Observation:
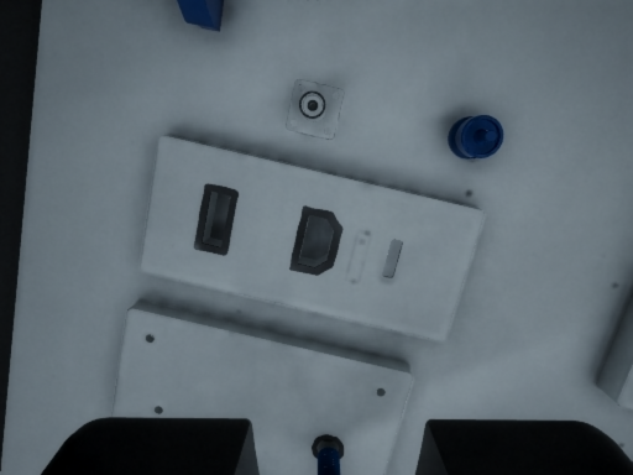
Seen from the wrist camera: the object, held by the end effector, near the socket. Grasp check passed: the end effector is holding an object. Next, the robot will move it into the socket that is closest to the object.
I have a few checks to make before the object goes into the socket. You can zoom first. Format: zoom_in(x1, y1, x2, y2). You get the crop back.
zoom_in(270, 345, 400, 475)
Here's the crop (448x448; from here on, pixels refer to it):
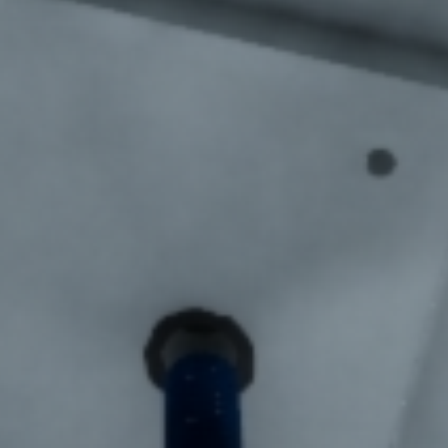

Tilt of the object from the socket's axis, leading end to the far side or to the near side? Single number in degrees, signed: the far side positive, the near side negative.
+1

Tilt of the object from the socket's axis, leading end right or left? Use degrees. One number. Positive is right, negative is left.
-1

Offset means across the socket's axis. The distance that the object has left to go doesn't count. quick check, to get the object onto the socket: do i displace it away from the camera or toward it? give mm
away from the camera, 2 mm

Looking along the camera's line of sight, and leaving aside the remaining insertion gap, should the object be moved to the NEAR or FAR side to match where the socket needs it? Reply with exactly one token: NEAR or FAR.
FAR
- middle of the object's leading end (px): (201, 381)
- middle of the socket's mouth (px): (199, 358)
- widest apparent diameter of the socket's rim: 77 px
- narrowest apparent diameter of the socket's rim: 68 px
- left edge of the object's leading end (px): (163, 380)
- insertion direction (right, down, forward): [0.04, -0.19, 0.98]
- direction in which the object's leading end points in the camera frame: [0.02, -0.18, 0.98]
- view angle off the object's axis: 37°

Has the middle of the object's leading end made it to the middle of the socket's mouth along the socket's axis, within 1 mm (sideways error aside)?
no
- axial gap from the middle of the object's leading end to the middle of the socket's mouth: 6 mm
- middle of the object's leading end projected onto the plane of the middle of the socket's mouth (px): (201, 343)
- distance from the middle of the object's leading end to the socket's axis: 2 mm
